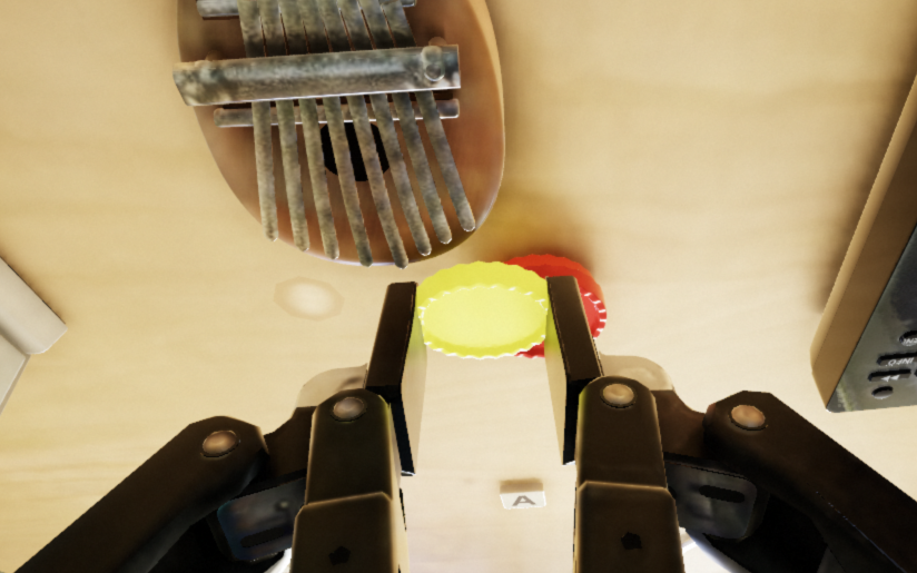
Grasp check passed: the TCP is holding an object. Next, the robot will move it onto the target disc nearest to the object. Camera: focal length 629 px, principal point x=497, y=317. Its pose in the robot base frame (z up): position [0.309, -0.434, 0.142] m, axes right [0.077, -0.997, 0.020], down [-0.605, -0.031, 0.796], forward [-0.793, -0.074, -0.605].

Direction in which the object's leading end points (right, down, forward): [-0.04, -0.85, 0.52]
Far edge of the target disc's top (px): x=542, y=359

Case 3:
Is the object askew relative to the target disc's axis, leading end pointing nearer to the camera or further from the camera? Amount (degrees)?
6° nearer

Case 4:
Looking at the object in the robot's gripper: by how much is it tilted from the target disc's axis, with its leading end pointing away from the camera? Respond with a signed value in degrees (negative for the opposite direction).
-6

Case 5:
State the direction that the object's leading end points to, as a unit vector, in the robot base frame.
[0.10, 0.02, -0.99]
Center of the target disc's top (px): x=542, y=324
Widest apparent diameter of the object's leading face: 143 px
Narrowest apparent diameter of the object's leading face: 77 px

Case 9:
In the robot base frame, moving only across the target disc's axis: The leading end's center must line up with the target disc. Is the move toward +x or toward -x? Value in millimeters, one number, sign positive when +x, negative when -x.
-14

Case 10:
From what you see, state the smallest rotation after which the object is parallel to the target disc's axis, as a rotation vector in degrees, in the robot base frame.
[-1, 6, 0]
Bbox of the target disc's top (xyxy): [478, 282, 607, 359]
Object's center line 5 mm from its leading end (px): x=483, y=321
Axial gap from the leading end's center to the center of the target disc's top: 5 mm
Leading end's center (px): x=483, y=302

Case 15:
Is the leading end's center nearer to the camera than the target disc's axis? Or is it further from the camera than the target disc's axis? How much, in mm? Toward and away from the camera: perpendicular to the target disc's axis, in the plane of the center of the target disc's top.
16 mm nearer

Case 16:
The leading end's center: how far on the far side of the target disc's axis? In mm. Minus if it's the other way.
-16
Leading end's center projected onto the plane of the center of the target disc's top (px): x=483, y=285
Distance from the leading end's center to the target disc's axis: 21 mm
